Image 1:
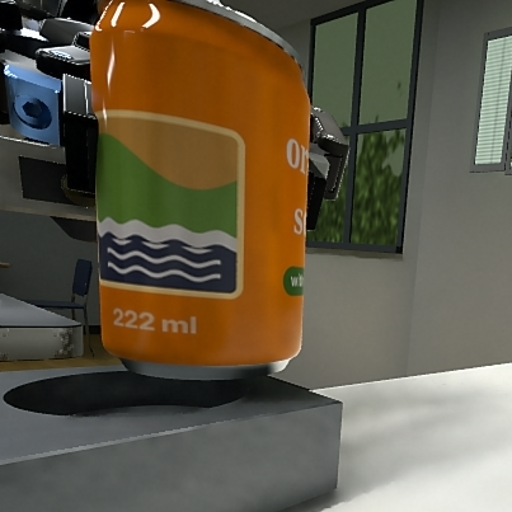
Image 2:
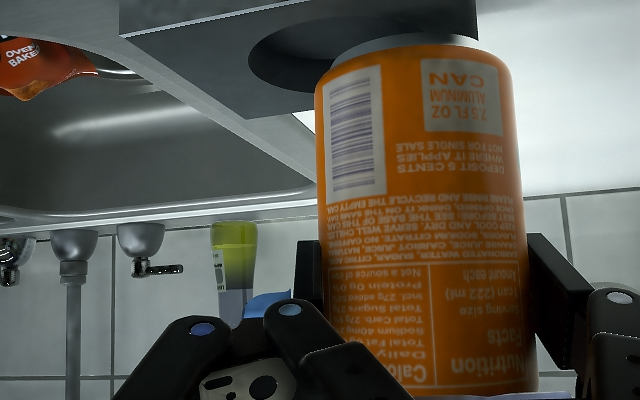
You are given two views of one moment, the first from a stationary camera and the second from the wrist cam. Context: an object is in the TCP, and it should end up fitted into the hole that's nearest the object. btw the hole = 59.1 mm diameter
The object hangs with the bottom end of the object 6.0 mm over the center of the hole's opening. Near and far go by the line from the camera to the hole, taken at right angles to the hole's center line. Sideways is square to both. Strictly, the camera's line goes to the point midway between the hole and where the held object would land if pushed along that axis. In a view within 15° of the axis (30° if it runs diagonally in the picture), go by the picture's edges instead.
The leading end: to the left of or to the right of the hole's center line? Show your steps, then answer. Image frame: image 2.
Leading end at [409, 66], hole at [341, 61]
Gap along the axis ≈ 6.0 mm
Pushed straight in, it lands at [407, 47]
Its miss has a component of 67.3 px to the right
Scale that way ≈ 3.22 px/mm
Offset = 67.3 / 3.22 = 20.9 mm
Answer: right

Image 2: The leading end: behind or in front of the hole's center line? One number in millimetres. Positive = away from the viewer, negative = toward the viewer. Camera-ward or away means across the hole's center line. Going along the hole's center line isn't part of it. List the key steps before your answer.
Image 2: leading end at [409, 66], hole at [341, 61]
Image 1: leading end at [211, 365], hole at [142, 389]
Let g be the gap along the axis, d the offset away from image 2's camera, and s the offset to the right in image 2
s ≈ 20.9 mm
In image 2 it looks 3.0 mm out along the axis: 0.92 g + 0.39 d - 0.02 s = 3.0
In image 1 it looks 8.0 mm out along the axis: 0.97 g - 0.23 d + 0.04 s = 8.0
Solving: g = 6.1 mm, d = -5.6 mm
Answer: -5.6

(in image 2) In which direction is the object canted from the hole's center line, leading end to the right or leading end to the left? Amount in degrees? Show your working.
Leading end at [409, 66]
50 mm back along its center line: [418, 230]
If it were straight, that would be at [422, 229]
The difference has a component of 3.5 px to the left
At about 3.5 px/mm, that's 3.5 / 3.5 = 1.0 mm
Its rear end leans asin(1.0 / 50) = 1° that way, so its leading end points to the right
Answer: right, 1°

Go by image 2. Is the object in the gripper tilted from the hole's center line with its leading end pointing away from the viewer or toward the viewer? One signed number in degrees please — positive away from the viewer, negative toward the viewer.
0
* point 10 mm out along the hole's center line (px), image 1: [142, 358]
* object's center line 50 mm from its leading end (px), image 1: [211, 219]
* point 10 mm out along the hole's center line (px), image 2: [343, 90]
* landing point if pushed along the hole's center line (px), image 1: [211, 381]

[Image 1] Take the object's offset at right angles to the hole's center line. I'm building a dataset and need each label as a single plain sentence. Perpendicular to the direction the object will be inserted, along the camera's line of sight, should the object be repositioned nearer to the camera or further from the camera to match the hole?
It should be repositioned nearer to the camera.

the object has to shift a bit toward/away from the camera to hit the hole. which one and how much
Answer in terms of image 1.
toward, 10.1 mm

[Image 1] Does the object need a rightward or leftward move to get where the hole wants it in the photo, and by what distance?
Leftward, 19.0 mm

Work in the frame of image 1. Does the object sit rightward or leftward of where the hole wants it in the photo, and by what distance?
Rightward, 19.0 mm
